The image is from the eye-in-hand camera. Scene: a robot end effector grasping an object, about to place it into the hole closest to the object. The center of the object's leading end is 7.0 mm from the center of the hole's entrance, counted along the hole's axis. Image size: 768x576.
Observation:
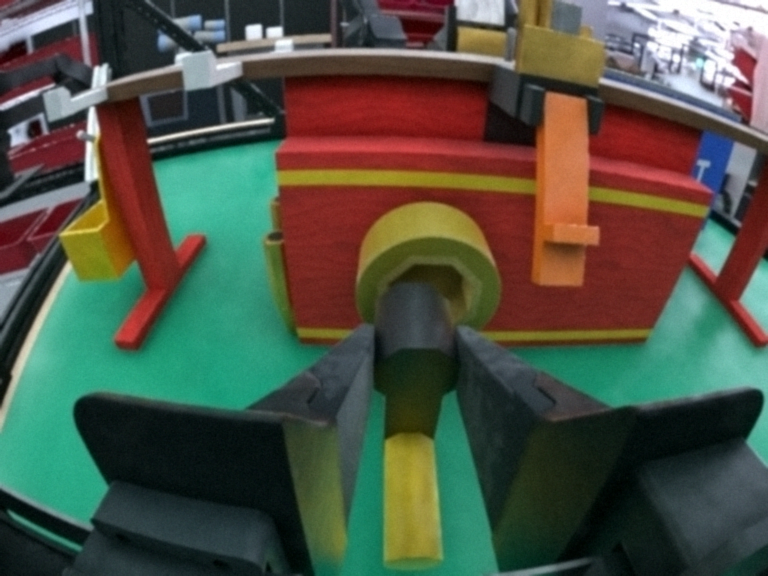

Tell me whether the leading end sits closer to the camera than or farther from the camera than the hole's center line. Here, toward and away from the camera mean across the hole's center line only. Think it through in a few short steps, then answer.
Leading end at [411, 311], hole at [429, 299]
Gap along the axis ≈ 7.0 mm
Pushed straight in, it lands at [410, 297]
Its miss has a component of 4.3 px closer to the camera
Scale that way ≈ 2.42 px/mm
Offset = 4.3 / 2.42 = 1.8 mm
Answer: closer
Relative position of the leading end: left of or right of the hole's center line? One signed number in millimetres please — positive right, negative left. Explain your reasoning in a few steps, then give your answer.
Leading end at [411, 311], hole at [429, 299]
Gap along the axis ≈ 7.0 mm
Pushed straight in, it lands at [410, 297]
Its miss has a component of 18.6 px left
Scale that way ≈ 3.12 px/mm
Offset = 18.6 / 3.12 = 6.0 mm
Answer: -6.0
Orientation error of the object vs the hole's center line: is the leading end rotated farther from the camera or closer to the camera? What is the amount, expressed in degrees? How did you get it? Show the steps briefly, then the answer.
Leading end at [411, 311]
50 mm back along its center line: [422, 457]
If it were straight, that would be at [419, 460]
The difference has a component of 2.6 px closer to the camera
At about 2.06 px/mm, that's 2.6 / 2.06 = 1.3 mm
Its rear end leans asin(1.3 / 50) = 1° that way, so its leading end points farther from the camera
Answer: 1 degree farther
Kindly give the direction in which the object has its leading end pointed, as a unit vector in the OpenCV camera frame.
[0.00, -0.58, 0.81]
